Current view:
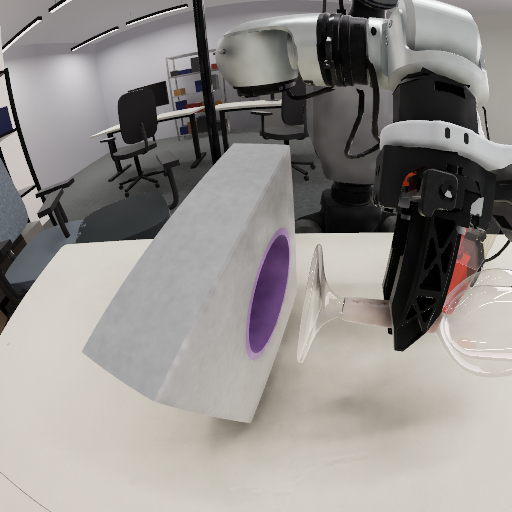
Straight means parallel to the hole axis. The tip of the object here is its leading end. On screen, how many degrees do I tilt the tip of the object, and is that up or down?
4°, up
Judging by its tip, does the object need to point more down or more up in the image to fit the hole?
up
